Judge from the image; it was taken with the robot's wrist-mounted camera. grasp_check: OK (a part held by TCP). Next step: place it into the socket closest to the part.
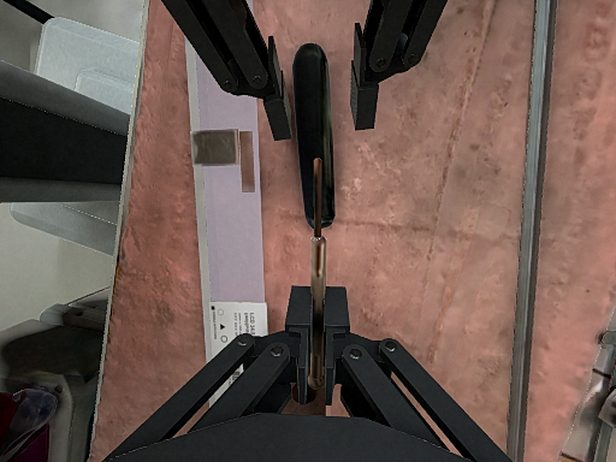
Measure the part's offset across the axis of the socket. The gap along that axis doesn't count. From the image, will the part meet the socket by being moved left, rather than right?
Yes
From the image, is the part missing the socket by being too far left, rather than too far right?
No
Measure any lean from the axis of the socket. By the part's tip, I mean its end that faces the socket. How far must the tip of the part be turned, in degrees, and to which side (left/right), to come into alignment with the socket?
4 degrees, right
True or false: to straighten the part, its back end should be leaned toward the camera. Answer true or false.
false
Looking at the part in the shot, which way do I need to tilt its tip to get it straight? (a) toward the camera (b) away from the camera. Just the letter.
a
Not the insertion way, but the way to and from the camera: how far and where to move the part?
0.9 mm farther from the camera
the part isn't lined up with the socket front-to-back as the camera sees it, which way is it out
forward, toward the camera
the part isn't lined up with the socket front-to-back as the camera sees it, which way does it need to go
back, away from the camera
